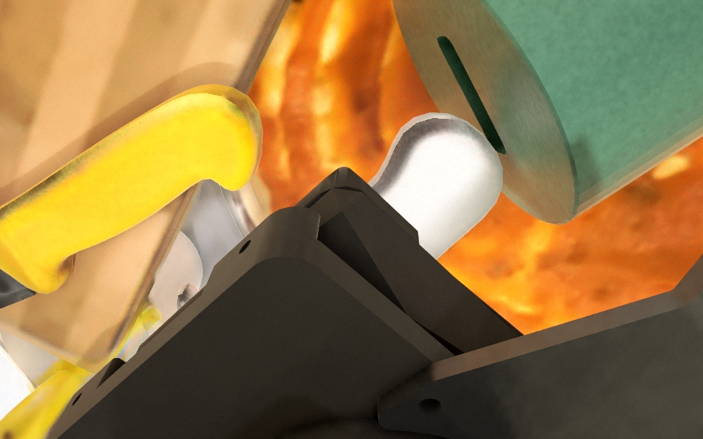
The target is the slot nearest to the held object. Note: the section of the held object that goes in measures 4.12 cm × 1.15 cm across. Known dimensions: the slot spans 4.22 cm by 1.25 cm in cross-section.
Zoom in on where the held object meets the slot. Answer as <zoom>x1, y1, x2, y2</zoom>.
<zoom>310, 0, 660, 350</zoom>
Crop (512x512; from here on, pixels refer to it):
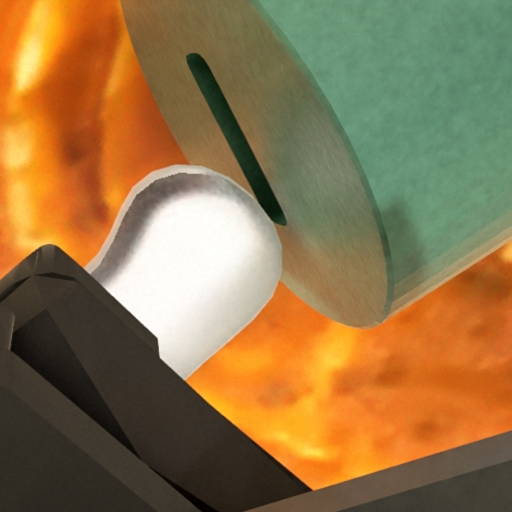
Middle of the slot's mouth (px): (237, 142)
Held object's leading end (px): (258, 203)
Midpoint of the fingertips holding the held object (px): (89, 335)
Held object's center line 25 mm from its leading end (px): (168, 276)
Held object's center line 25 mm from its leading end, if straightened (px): (161, 266)
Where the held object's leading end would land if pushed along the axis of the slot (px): (269, 196)
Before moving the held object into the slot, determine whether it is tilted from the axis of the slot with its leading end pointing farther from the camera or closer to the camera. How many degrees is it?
Closer, 15°
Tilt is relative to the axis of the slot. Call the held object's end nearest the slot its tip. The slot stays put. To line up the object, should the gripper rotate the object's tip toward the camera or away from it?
Rotate the tip 15° away from the camera.
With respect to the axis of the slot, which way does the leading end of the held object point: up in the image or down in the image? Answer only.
Up
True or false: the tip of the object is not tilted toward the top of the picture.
False
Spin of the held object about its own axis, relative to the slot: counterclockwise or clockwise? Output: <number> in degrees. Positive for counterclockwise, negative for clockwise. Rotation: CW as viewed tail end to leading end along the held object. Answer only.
1
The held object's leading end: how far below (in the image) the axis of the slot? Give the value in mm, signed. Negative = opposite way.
13.5
